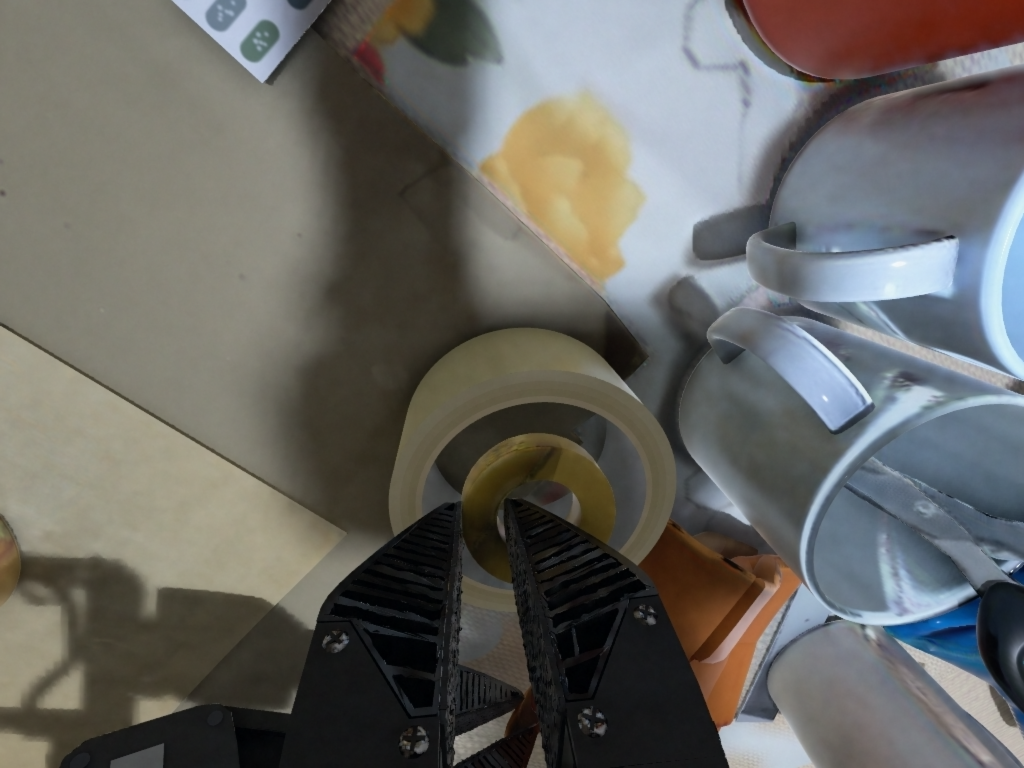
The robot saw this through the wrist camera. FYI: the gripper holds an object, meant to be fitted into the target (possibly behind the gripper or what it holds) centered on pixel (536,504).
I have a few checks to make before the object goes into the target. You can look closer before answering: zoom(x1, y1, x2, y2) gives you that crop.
zoom(300, 230, 760, 690)
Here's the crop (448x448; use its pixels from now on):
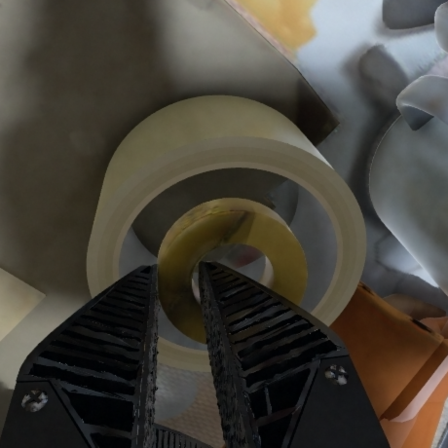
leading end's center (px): (227, 263)
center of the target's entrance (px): (230, 267)
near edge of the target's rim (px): (206, 170)
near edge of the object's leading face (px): (212, 199)
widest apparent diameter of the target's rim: 221 px
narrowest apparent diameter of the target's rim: 180 px
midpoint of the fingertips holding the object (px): (178, 271)
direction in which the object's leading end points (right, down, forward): [-0.11, -0.25, 0.96]
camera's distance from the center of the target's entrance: 16.1 cm
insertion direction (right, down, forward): [-0.10, -0.38, 0.92]
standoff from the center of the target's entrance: 3.8 mm
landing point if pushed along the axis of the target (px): (226, 256)
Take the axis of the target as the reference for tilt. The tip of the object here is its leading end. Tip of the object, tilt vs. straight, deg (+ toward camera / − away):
-7.3°
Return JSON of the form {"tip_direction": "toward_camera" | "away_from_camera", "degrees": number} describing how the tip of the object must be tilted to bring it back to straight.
{"tip_direction": "toward_camera", "degrees": 7.3}
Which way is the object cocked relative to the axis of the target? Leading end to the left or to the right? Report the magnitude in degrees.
left, 1.9 degrees
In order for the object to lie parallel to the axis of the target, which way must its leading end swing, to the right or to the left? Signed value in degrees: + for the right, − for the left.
+1.9
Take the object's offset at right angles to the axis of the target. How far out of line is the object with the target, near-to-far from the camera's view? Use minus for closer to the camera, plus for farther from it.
-4.9 mm
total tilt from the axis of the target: 7.6 degrees
